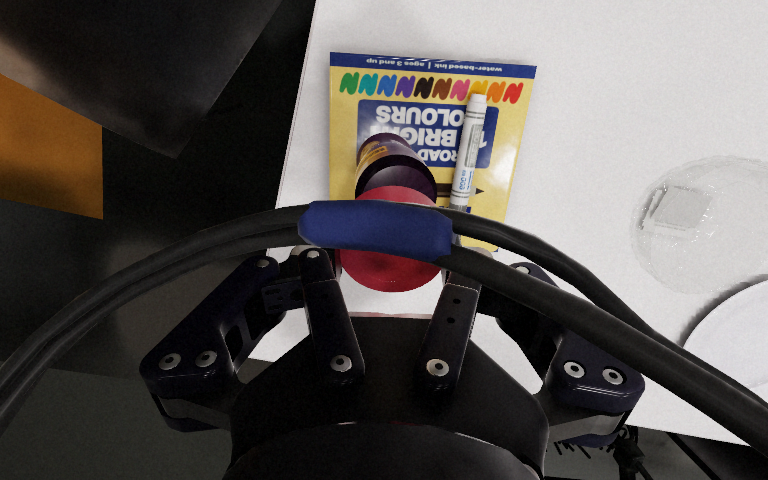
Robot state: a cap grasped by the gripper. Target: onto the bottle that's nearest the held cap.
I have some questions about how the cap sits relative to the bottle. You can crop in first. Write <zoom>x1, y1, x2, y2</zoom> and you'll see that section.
<zoom>310, 120, 490, 300</zoom>
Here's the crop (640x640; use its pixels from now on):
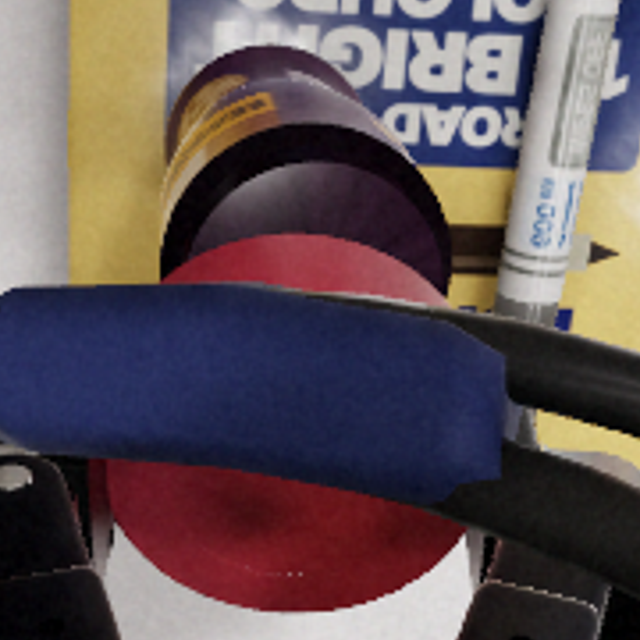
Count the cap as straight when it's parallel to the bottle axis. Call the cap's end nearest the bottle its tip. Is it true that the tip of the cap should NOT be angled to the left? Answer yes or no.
no
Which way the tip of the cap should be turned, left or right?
It should be turned to the left.
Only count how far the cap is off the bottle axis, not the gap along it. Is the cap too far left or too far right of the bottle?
left
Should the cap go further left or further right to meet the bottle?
right
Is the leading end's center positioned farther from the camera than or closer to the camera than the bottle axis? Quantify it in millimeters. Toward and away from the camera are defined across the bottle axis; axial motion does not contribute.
0.8 mm farther
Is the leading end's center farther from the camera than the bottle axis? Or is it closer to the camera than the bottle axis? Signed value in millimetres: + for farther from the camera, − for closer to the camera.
0.8
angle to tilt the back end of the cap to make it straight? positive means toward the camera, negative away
+13°
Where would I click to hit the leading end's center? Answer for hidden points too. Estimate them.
(294, 388)
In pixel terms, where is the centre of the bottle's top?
(313, 291)
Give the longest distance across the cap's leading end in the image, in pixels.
358
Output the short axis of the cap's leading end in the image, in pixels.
288
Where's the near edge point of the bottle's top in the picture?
(279, 165)
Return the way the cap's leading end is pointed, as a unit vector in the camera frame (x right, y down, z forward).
[0.03, -0.62, 0.79]
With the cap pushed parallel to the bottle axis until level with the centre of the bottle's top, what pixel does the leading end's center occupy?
(275, 306)
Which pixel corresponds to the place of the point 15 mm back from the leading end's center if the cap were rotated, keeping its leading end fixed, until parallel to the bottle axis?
(304, 432)
